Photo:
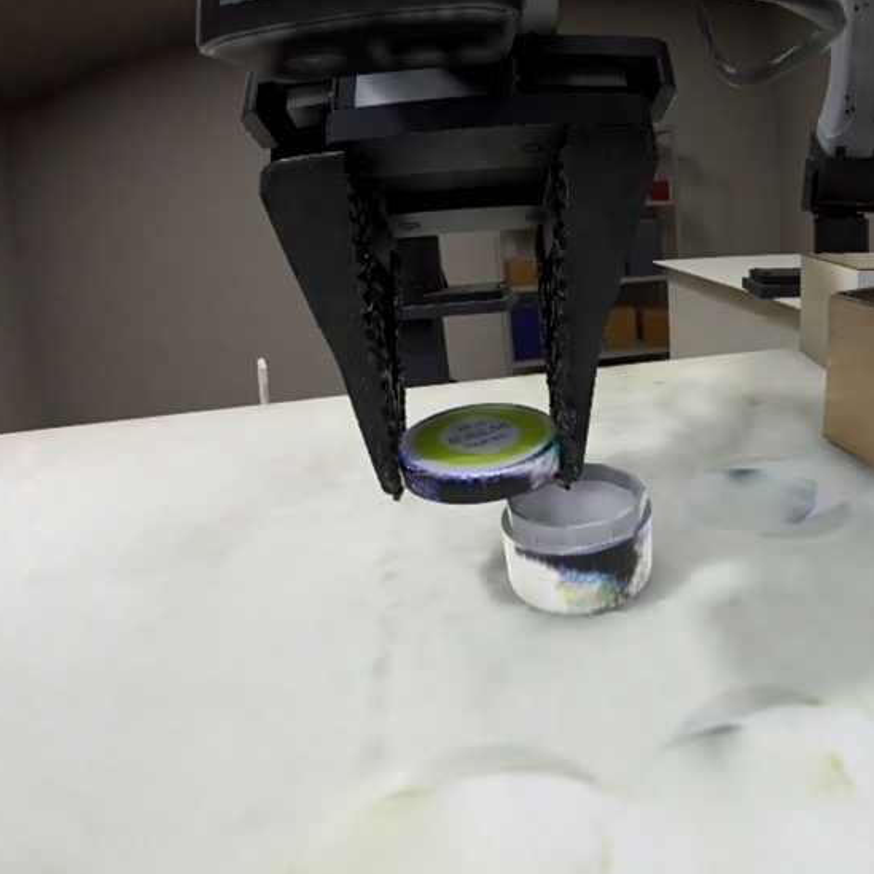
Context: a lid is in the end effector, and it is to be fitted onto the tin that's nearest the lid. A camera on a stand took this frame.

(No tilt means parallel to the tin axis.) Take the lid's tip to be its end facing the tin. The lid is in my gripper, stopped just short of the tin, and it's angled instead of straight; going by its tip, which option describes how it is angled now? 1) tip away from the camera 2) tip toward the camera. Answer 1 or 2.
1
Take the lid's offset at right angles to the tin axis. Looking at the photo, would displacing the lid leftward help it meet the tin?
No
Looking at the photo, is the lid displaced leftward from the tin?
Yes
